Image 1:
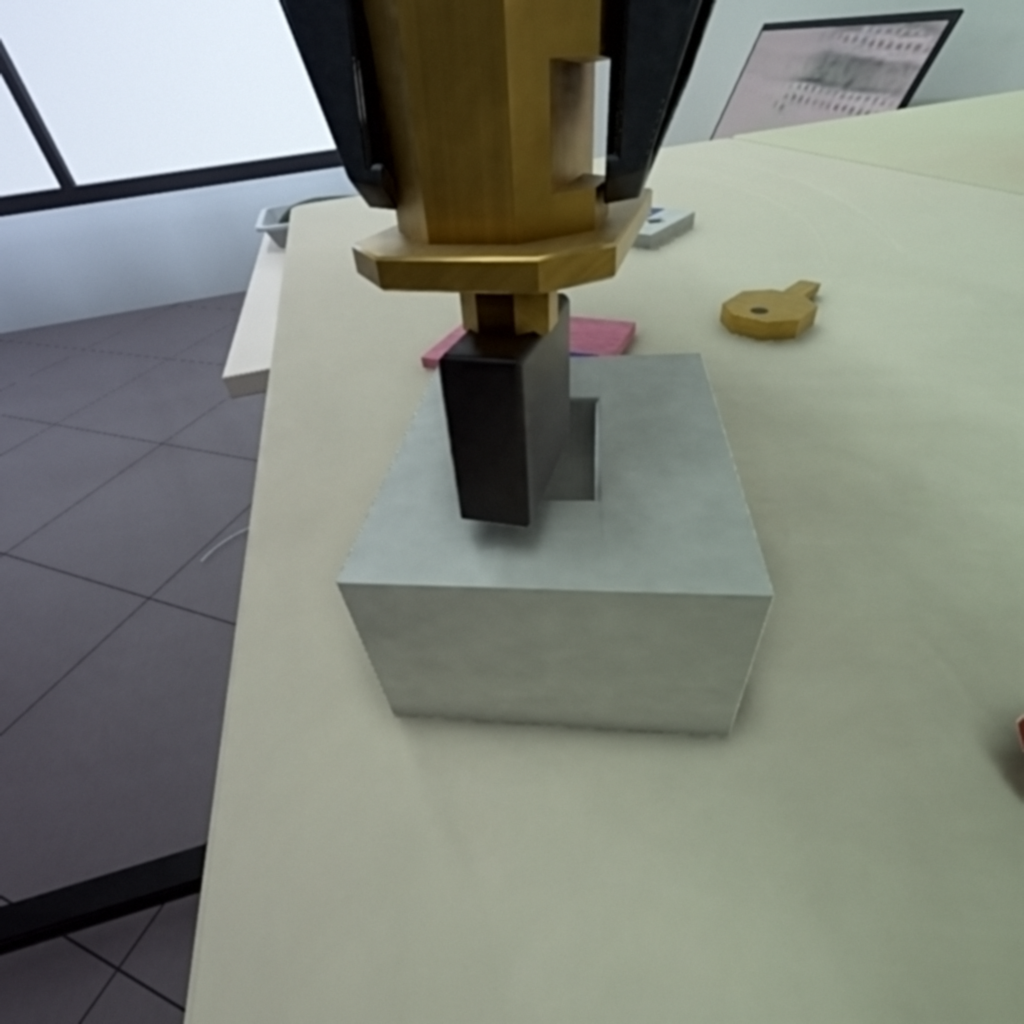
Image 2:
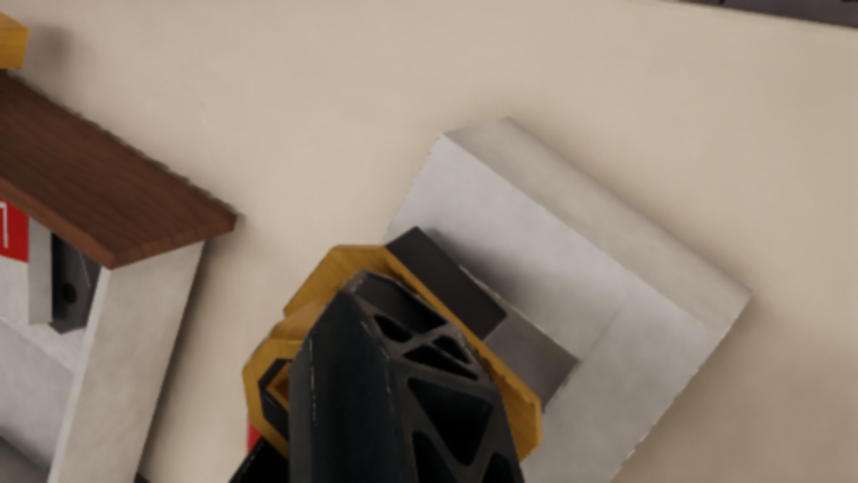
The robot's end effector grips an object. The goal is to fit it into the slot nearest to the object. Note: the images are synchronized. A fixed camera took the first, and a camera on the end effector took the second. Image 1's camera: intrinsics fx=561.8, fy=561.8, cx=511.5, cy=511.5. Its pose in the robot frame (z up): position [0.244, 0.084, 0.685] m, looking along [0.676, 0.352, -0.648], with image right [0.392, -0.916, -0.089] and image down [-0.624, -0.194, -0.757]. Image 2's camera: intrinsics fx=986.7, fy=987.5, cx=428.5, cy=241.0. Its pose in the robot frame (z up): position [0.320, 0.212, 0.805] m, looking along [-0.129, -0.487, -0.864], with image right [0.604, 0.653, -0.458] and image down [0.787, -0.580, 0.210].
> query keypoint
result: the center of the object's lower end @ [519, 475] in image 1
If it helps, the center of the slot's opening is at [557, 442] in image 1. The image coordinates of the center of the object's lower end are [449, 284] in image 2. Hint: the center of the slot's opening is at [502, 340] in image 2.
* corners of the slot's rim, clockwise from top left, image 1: [524, 399], [598, 397], [598, 498], [505, 498]
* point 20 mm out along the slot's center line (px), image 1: [552, 329]
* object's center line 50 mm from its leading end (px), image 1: [493, 35]
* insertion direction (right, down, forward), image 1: [0.09, 0.76, 0.65]
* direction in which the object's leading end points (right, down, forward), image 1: [0.06, 0.80, 0.59]
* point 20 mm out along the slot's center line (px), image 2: [459, 372]
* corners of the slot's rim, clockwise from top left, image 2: [460, 268], [580, 361], [544, 412], [429, 320]
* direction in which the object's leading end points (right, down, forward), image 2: [0.41, -0.27, 0.87]
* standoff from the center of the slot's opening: 4 mm
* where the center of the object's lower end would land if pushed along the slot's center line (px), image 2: [457, 279]
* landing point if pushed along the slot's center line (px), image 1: [521, 496]

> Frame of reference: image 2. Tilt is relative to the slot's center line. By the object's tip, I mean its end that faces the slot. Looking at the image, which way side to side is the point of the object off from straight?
Left

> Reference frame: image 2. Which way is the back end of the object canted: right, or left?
It's canted right.

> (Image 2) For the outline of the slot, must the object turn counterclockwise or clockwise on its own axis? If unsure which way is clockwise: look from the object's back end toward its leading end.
counterclockwise

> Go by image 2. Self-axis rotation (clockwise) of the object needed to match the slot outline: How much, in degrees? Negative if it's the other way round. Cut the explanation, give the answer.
-10

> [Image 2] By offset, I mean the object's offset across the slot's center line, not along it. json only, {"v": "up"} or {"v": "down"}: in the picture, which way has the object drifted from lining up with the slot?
{"v": "up"}

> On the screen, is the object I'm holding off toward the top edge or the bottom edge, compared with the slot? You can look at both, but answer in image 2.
top

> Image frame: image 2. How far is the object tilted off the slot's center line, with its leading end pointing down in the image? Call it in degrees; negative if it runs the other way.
-3

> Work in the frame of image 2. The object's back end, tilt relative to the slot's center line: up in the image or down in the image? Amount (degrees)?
down, 3 deg

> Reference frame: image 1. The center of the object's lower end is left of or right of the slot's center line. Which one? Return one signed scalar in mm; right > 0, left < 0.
-6

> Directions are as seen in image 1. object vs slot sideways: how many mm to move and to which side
6 mm, right
